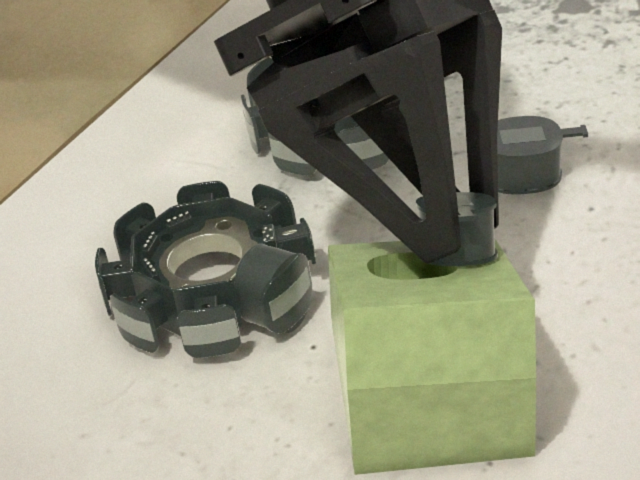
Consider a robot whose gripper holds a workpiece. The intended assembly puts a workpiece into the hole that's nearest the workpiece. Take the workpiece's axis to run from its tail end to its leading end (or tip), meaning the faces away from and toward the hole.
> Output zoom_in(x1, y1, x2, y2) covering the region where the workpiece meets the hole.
zoom_in(320, 130, 610, 420)
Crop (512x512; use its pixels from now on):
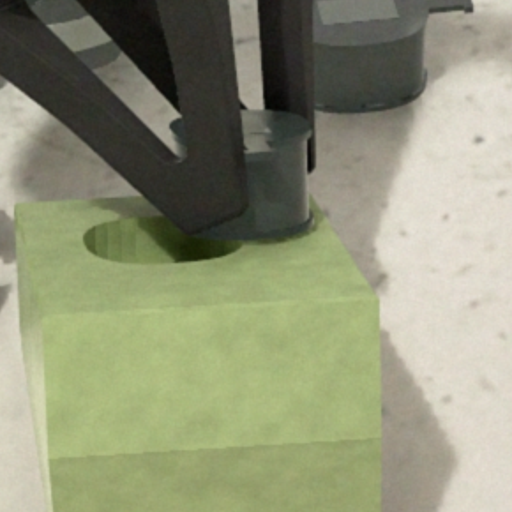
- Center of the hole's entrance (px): [162, 239]
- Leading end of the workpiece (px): [243, 221]
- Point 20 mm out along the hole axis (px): [159, 143]
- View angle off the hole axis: 75°
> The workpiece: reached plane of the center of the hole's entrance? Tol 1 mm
Yes
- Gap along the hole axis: 0.4 mm
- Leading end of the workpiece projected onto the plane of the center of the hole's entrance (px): [243, 223]
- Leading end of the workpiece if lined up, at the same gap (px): [162, 237]
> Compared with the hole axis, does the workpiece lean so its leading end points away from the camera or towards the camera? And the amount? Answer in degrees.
Towards, 2°
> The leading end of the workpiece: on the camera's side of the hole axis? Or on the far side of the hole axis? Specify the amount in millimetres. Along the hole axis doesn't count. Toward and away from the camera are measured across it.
Far side, 10.0 mm
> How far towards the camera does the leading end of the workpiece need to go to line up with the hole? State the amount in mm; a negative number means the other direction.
10.0
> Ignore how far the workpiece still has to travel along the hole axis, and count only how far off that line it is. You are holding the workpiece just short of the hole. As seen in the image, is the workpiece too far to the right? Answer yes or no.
Yes
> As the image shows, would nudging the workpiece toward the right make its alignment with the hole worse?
Yes
